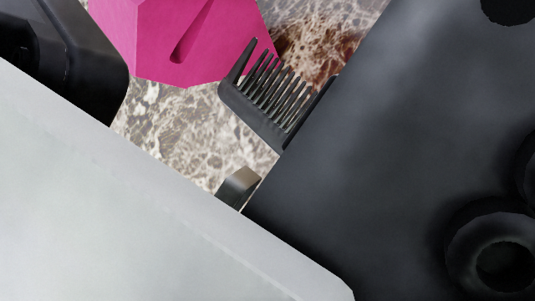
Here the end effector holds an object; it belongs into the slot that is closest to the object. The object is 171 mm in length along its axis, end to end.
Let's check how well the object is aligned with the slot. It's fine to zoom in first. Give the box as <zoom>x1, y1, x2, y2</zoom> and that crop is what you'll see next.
<zoom>110, 0, 310, 200</zoom>
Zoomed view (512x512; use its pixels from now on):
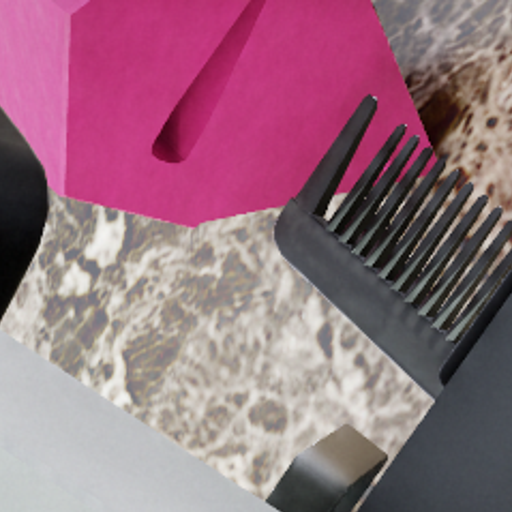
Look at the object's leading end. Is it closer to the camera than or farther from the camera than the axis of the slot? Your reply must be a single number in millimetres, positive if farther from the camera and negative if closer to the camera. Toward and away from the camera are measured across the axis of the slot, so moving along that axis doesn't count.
4.5
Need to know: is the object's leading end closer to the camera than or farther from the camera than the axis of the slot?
farther
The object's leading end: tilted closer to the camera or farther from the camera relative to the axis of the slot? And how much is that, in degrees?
closer, 0.9°
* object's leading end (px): (319, 167)
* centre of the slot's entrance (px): (214, 76)
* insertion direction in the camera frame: [-0.66, -0.62, 0.43]
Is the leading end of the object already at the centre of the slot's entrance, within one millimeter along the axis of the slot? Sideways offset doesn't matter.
no
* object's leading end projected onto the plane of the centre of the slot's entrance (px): (229, 91)
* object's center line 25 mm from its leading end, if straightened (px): (440, 270)
